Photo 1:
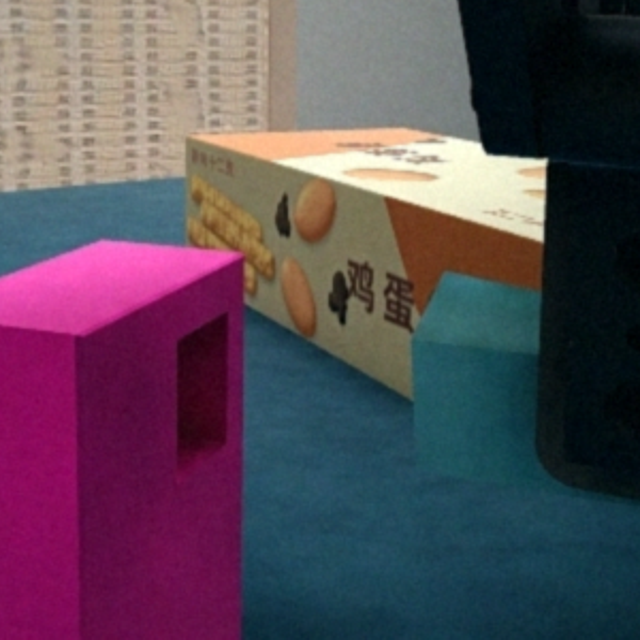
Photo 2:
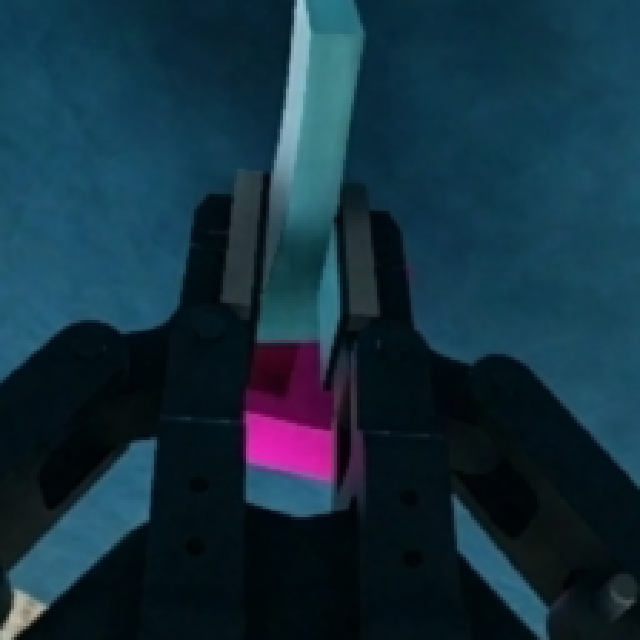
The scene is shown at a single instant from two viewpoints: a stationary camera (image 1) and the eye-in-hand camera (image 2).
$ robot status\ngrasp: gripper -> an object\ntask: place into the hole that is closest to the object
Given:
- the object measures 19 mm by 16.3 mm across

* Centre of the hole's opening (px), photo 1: [203, 394]
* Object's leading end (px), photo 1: [430, 369]
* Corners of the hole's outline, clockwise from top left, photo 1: [176, 340], [227, 311], [226, 443], [177, 484]
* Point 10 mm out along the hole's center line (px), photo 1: [271, 404]
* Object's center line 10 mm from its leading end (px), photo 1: [512, 380]
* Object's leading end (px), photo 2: [277, 308]
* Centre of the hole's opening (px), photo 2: [261, 360]
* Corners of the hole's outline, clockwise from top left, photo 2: [239, 324], [301, 338], [285, 398], [219, 382]
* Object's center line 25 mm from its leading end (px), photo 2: [288, 227]
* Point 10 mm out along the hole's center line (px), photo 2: [263, 336]
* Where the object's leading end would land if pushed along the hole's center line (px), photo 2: [268, 390]
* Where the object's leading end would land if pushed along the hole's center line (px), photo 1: [191, 340]
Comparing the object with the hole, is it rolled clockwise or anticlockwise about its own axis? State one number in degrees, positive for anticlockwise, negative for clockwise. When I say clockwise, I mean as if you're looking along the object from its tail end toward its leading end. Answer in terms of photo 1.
17.7
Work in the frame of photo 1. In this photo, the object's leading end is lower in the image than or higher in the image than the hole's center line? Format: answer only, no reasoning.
Higher
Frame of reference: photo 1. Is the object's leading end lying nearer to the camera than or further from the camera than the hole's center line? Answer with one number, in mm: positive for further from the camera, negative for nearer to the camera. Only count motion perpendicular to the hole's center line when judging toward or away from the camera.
-6.5
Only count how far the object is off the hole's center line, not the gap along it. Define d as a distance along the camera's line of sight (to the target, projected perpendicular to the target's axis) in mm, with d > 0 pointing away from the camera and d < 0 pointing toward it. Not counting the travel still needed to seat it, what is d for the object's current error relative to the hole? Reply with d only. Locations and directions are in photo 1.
-6.5
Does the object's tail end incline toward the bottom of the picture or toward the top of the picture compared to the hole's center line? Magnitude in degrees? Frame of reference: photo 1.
Down, 0.9 degrees
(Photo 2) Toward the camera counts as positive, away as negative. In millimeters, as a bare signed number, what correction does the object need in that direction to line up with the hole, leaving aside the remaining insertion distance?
-9.3
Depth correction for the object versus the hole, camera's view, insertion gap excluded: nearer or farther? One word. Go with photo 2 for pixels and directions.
farther
